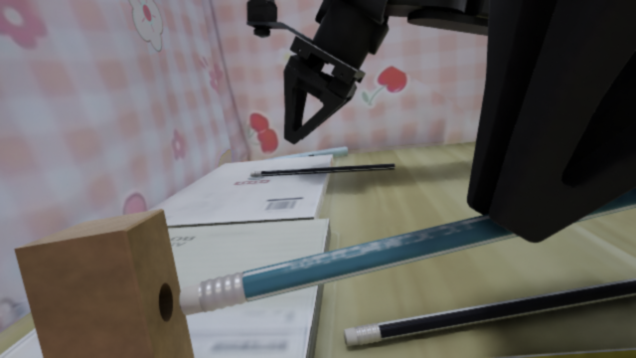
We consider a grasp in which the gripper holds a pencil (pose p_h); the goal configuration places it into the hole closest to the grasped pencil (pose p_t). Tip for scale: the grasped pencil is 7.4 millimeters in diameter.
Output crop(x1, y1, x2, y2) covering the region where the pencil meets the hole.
crop(120, 178, 300, 358)
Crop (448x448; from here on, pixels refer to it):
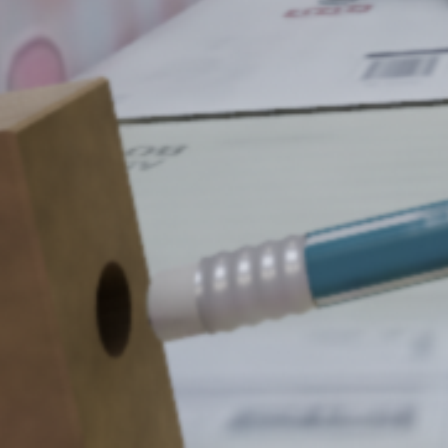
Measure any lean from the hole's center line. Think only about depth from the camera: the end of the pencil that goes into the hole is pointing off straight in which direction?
Away from the camera
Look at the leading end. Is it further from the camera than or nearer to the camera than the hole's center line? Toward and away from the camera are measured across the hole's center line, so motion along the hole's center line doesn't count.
Nearer
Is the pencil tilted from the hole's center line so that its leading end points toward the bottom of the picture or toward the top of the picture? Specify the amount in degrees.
Down, 1.7 degrees
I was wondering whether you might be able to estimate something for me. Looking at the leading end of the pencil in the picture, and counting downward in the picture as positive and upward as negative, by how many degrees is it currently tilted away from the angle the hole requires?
+1.7°
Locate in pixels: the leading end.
[156, 307]
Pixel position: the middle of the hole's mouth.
[114, 308]
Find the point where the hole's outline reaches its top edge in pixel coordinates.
[112, 260]
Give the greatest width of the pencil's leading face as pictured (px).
72 px
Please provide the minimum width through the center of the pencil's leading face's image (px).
29 px
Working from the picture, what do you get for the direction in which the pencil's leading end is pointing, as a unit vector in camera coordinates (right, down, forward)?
[-0.97, 0.21, -0.07]
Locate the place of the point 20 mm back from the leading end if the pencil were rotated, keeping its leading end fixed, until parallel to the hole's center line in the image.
[365, 264]
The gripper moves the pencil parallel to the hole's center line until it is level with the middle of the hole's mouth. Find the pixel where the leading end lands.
[107, 318]
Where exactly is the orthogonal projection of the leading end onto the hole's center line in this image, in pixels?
[163, 298]
